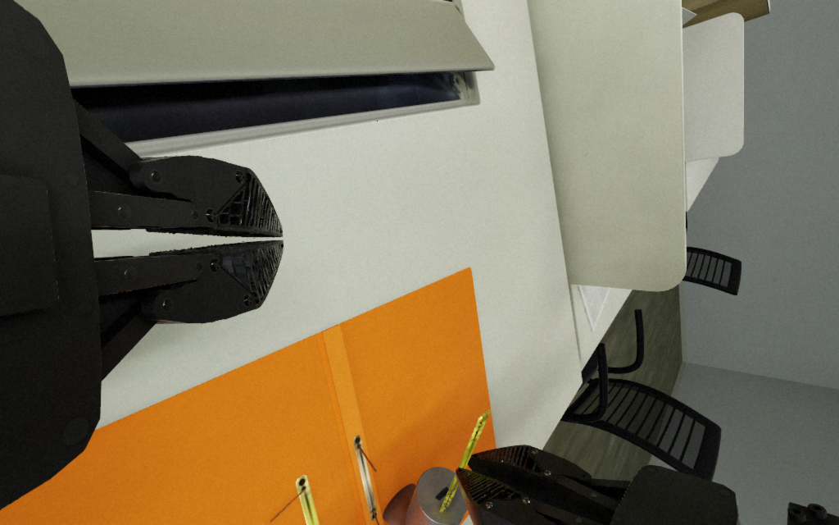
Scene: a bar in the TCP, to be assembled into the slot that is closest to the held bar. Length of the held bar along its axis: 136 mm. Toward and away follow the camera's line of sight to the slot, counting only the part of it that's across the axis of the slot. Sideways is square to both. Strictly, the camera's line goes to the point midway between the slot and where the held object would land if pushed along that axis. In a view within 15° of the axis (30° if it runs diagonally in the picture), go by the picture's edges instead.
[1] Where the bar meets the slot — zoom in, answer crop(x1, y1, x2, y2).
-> crop(400, 425, 500, 525)
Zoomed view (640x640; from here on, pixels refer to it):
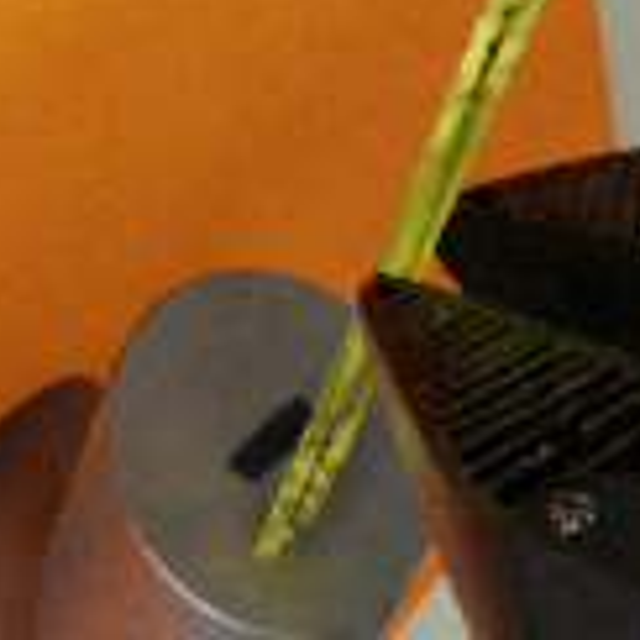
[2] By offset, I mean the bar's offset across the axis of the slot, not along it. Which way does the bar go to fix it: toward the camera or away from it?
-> Away from the camera, 11 mm.
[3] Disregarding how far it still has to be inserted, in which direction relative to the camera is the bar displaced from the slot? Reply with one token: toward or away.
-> toward
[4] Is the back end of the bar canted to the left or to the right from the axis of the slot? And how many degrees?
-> Left, 1.1°
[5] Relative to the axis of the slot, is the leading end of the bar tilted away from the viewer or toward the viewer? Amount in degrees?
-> Toward, 1.0°
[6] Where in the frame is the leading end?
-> [288, 534]
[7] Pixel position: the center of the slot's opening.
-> [273, 439]
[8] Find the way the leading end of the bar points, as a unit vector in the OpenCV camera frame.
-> [-0.19, 0.85, 0.48]
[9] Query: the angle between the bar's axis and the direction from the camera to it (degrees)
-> 29.2°
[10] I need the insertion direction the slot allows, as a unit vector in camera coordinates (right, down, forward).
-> [-0.20, 0.84, 0.50]
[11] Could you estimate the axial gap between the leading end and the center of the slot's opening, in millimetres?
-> 1 mm
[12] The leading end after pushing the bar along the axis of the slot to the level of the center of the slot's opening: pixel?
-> [287, 536]
